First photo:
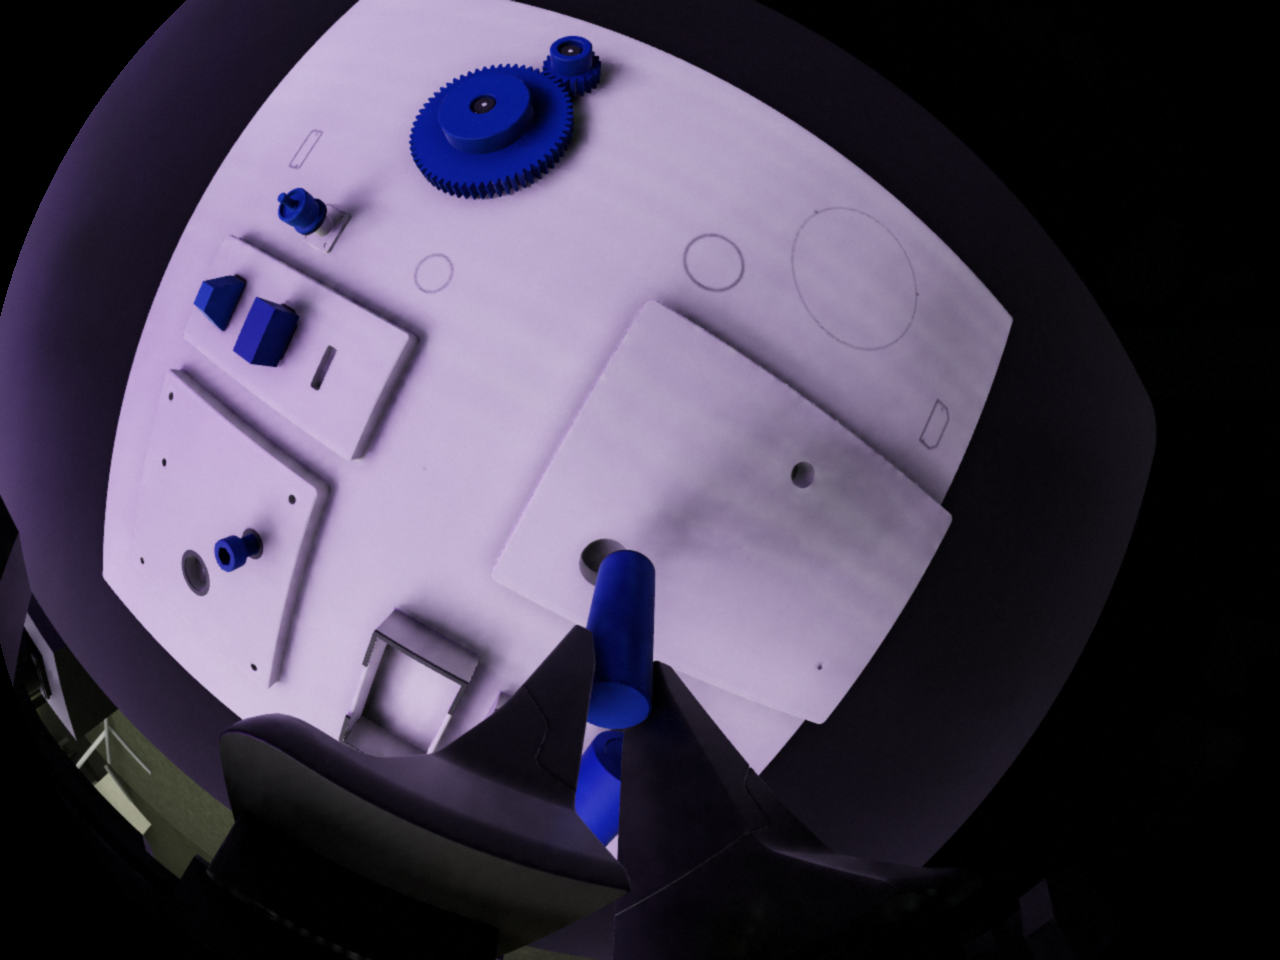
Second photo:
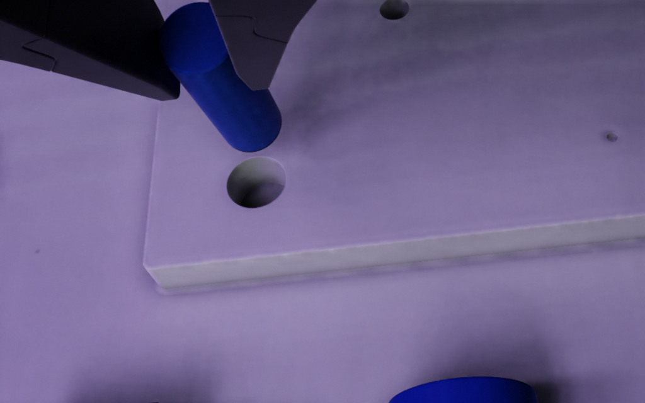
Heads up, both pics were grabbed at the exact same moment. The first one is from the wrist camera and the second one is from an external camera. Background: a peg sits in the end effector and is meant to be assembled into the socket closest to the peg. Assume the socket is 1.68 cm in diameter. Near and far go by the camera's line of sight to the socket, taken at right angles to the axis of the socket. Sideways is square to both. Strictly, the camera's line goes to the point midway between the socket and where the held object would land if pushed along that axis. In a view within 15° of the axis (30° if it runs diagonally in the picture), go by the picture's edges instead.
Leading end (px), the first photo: (627, 572)
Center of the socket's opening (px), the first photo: (605, 563)
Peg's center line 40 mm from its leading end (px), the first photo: (614, 674)
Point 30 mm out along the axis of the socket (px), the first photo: (608, 599)
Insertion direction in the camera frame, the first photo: [-0.10, -0.13, 0.99]
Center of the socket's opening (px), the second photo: (256, 181)
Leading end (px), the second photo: (251, 123)
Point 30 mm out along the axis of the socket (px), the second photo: (227, 115)
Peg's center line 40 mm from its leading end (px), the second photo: (208, 56)
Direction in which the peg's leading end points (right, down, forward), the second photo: [0.14, 0.26, 0.96]
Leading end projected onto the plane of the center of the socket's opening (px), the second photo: (267, 163)
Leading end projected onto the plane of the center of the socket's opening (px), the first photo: (622, 553)
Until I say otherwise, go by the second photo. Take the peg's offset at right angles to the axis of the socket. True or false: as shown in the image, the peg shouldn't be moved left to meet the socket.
False
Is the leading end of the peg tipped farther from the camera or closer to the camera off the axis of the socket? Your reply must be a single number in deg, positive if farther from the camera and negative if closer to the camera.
15
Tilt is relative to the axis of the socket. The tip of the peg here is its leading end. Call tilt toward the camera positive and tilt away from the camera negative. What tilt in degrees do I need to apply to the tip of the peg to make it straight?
+15°
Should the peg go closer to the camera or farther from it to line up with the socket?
Closer
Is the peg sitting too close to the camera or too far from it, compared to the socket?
Too far
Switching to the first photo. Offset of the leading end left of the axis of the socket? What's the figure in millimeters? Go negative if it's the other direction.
-6
